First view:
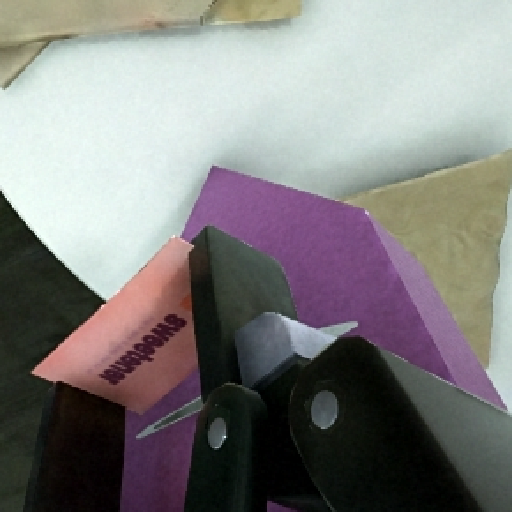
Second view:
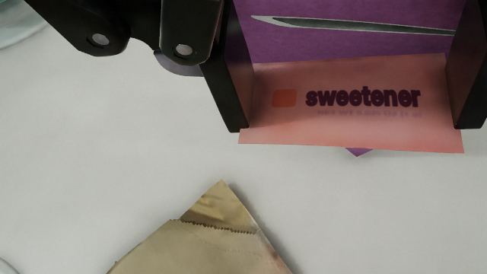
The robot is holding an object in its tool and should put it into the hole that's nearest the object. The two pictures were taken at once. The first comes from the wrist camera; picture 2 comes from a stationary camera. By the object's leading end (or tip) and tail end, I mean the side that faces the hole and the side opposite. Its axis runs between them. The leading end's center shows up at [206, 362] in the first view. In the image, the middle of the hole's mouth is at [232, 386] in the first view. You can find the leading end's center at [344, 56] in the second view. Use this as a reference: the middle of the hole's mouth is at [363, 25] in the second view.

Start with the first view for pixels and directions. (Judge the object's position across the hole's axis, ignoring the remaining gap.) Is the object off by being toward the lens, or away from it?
Toward the lens, 4.5 mm.
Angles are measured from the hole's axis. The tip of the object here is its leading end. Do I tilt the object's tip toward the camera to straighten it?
No.
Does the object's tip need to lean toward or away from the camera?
It needs to lean away from the camera.
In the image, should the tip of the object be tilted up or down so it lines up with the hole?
down
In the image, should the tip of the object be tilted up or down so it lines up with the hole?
down
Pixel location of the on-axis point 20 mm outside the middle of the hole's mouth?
[181, 352]
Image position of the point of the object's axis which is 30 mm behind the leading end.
[106, 318]
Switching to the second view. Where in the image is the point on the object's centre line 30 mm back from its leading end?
[345, 137]
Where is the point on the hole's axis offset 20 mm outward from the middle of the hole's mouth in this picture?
[355, 74]
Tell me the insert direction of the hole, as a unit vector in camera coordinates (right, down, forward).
[0.24, -0.89, 0.38]
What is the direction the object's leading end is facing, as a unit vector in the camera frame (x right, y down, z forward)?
[0.10, -0.88, 0.47]
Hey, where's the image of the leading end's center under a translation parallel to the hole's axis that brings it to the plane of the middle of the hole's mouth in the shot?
[351, 20]
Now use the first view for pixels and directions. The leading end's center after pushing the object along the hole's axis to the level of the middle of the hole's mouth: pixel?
[245, 388]
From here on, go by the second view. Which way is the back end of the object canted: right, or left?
It's canted right.
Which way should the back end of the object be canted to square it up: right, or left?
It should be canted left.
